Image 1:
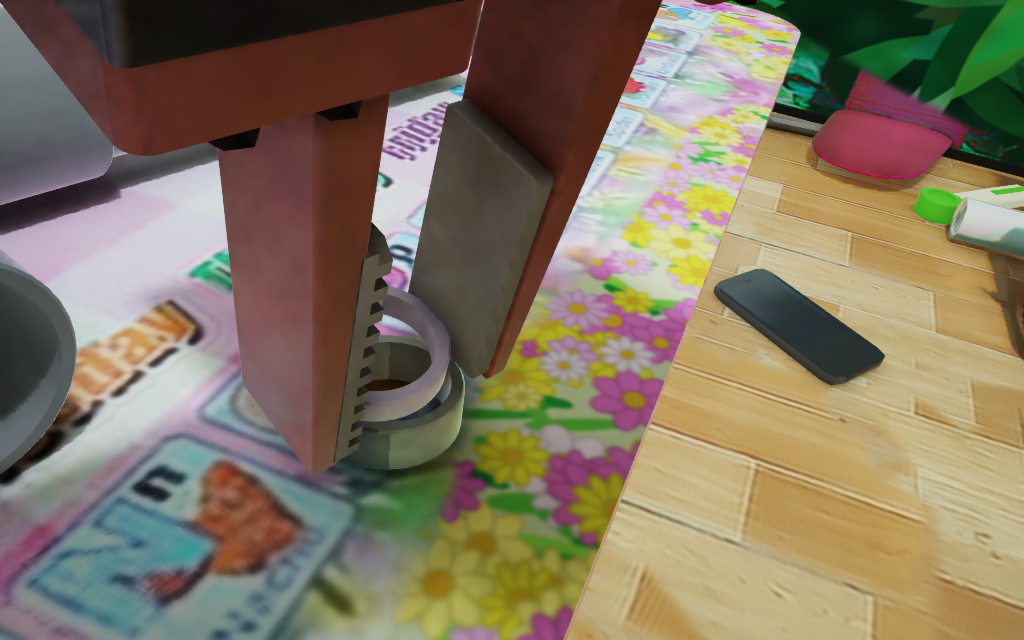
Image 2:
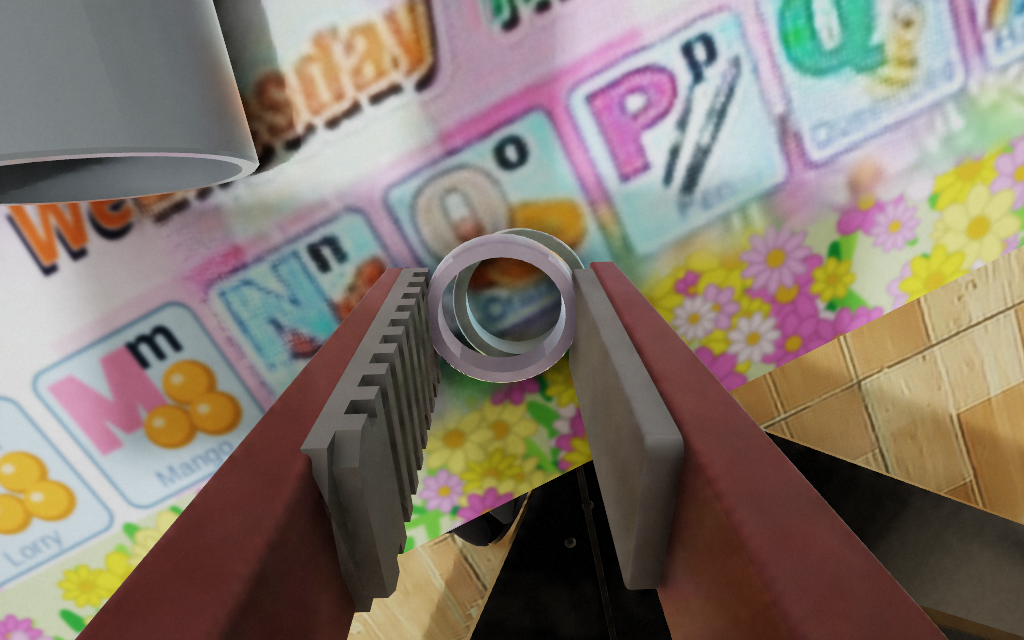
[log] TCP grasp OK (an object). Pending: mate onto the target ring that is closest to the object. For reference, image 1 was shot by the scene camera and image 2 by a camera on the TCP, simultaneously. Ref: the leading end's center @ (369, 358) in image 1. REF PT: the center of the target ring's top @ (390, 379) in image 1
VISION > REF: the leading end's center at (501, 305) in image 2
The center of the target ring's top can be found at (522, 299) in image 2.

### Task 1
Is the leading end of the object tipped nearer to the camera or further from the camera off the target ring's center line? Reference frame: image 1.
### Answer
Further
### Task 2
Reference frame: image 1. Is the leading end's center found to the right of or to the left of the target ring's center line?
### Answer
Left
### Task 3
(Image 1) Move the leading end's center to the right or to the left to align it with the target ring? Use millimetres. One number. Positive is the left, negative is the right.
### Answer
-3.4
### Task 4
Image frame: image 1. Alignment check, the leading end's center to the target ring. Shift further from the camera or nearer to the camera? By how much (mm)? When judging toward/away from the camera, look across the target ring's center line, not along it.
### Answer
Further, 2.2 mm
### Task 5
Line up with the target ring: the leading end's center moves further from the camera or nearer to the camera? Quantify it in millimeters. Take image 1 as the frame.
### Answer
Further, 2.2 mm
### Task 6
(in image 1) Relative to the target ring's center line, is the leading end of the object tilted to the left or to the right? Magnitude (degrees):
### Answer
Left, 5°
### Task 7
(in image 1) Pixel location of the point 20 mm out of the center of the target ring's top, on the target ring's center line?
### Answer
(395, 276)
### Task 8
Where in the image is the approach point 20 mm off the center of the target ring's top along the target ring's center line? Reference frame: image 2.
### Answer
(538, 326)
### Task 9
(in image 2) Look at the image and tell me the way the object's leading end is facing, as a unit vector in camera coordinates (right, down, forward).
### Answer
[-0.02, -0.43, 0.90]
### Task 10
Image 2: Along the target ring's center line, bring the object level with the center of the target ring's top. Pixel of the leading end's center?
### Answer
(499, 299)
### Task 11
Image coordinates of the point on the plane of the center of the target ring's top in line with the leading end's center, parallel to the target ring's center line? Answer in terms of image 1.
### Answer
(368, 387)
